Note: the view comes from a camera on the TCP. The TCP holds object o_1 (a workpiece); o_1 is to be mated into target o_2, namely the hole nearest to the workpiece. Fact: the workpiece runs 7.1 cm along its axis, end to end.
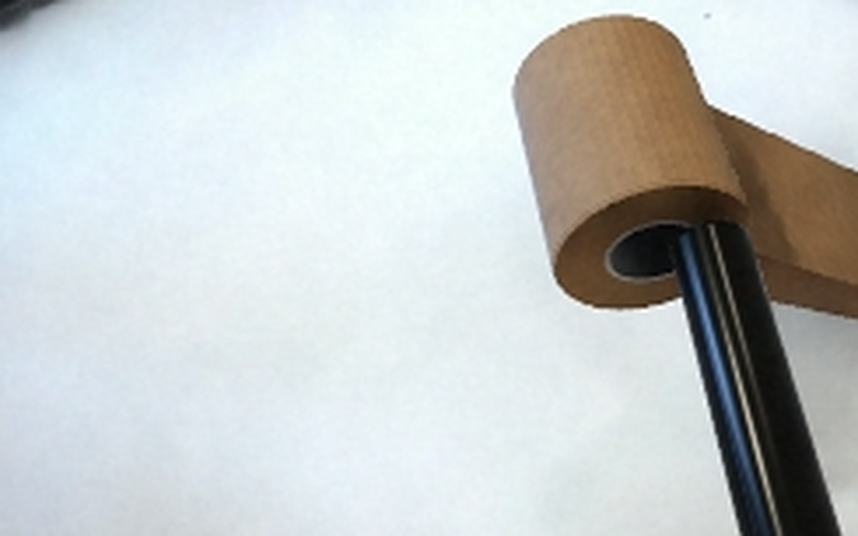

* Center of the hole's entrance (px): (655, 252)
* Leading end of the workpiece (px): (708, 240)
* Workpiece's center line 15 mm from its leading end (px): (743, 365)
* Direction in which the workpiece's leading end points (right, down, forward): [-0.21, -0.81, 0.55]
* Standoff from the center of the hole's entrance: 3 mm
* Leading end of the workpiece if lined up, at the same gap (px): (662, 273)
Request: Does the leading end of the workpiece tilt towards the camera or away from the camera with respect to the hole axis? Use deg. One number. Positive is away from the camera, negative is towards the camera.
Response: -3.6
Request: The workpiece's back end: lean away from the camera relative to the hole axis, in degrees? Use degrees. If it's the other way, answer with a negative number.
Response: 3.6
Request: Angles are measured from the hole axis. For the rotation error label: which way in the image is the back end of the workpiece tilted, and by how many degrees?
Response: Left, 3.8°
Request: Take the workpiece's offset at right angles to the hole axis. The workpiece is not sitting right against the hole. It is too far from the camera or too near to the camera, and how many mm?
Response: Too near to the camera, by 3 mm.
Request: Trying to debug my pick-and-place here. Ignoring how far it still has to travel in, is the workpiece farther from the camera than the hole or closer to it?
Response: Closer
